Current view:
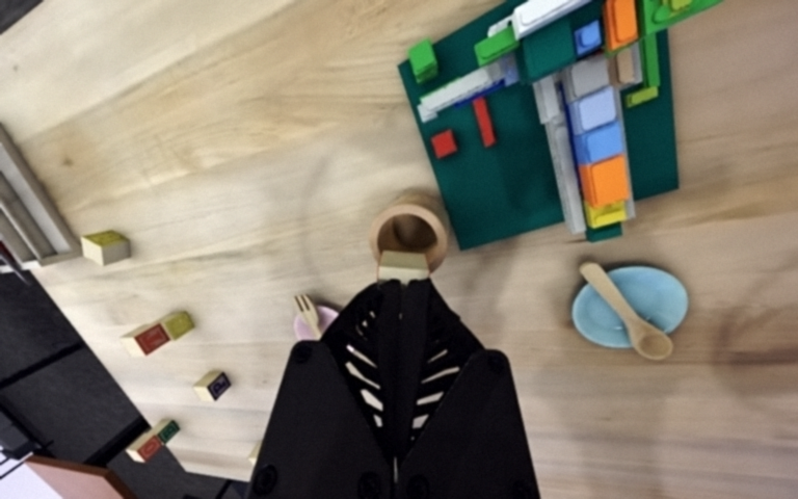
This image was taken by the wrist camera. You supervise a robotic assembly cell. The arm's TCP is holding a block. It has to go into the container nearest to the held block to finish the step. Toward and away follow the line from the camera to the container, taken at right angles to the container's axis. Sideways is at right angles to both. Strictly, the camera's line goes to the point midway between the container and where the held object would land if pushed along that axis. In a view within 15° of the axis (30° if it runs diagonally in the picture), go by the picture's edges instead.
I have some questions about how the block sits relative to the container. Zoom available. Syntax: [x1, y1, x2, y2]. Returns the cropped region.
[320, 180, 500, 360]
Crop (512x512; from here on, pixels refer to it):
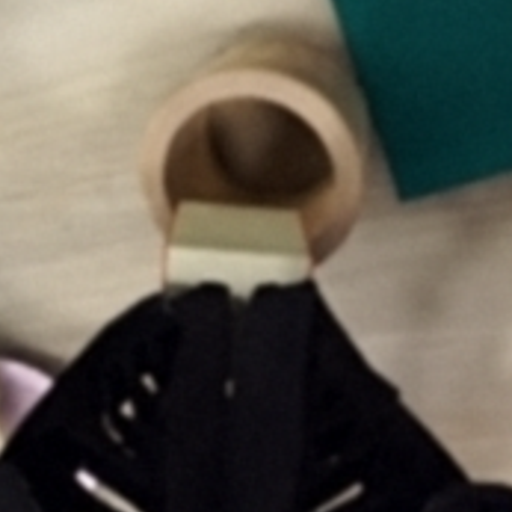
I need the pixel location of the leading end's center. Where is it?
x=234, y=260
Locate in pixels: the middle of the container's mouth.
x=246, y=182
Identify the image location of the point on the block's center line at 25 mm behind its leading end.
x=233, y=308
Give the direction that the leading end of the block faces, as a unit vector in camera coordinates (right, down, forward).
[0.02, -0.31, 0.95]
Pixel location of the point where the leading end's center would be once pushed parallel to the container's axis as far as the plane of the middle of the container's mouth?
x=244, y=240
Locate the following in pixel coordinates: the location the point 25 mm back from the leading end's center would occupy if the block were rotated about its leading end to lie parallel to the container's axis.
x=211, y=312
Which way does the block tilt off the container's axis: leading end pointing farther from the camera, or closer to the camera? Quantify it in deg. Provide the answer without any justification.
farther, 7 deg
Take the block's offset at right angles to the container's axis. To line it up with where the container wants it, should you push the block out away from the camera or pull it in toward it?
Pull in
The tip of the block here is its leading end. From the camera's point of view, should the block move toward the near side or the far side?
Toward the near side.
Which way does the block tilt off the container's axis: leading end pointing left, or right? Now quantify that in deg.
left, 9 deg
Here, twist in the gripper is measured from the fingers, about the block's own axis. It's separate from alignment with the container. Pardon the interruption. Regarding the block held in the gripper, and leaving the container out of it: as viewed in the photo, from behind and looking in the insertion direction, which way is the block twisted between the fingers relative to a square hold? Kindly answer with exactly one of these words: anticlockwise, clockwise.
clockwise
